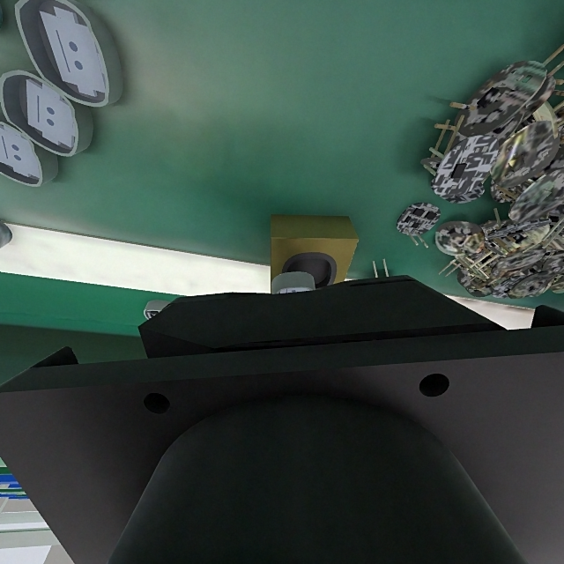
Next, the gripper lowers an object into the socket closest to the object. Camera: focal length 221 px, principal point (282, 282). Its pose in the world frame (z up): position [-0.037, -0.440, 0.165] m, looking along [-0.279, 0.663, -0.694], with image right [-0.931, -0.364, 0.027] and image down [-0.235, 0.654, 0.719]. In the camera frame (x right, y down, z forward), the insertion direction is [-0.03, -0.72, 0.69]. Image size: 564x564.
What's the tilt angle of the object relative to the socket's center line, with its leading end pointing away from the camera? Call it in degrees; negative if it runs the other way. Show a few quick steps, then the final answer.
If it were straight, the object would be seen about 47° from end-on
It's seen about 64° from end-on
Its back end leans 64 - 47 = 17° away from the camera, so its leading end points towards the camera
Answer: -17

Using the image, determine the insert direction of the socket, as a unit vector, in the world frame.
[0.00, 0.00, -1.00]

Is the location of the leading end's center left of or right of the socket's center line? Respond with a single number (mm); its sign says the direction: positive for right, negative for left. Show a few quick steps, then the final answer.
Leading end at (292, 283), socket at (308, 276)
Gap along the axis ≈ 9.7 mm
Pushed straight in, it lands at (291, 272)
Its miss has a component of 16.5 px left
Scale that way ≈ 1.56 px/mm
Offset = 16.5 / 1.56 = 10.6 mm
Answer: -10.6

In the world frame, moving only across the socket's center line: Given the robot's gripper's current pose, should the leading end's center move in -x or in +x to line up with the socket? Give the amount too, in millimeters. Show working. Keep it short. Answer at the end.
Move right ≈ 10.5 mm, along [-0.87, -0.50, 0.00]
Move away from the camera ≈ 5.8 mm, along [-0.50, 0.87, 0.00]
x: 10.5 × -0.87 + 5.8 × -0.5 = -12.0 mm
Answer: -x, 12.0 mm

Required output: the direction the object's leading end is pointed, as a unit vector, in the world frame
[0.14, -0.26, -0.95]

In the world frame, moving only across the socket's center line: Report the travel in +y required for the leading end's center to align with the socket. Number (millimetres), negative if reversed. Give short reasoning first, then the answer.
Move right ≈ 10.5 mm, along [-0.87, -0.50, 0.00]
Move away from the camera ≈ 5.8 mm, along [-0.50, 0.87, 0.00]
y: 10.5 × -0.5 + 5.8 × 0.87 = -0.2 mm
Answer: -0.2

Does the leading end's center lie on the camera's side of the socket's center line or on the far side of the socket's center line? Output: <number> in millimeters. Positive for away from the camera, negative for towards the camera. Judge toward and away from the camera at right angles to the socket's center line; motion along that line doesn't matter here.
-5.8

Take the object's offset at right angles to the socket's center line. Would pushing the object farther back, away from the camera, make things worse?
No
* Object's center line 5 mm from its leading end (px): (293, 290)
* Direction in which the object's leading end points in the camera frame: [-0.06, -0.89, 0.45]
